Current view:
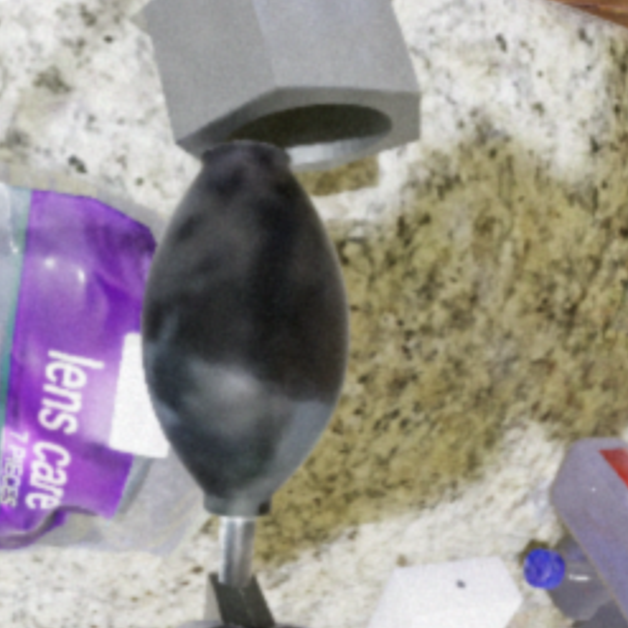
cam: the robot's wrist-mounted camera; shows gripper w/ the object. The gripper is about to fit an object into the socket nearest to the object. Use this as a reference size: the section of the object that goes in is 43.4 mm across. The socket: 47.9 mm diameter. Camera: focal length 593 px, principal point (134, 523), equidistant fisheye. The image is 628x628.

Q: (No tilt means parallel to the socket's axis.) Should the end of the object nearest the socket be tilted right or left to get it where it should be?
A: left

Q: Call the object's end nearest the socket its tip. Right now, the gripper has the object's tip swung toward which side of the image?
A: Right

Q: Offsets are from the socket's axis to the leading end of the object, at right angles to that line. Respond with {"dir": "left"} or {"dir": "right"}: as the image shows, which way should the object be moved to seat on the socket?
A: {"dir": "right"}

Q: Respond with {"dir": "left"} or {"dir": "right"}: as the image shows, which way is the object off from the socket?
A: {"dir": "left"}

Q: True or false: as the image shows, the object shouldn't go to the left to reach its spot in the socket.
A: True

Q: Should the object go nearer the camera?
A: No

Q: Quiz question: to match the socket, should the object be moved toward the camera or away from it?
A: Away from it

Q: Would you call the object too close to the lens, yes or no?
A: Yes

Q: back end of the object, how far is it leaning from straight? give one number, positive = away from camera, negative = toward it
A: -4°
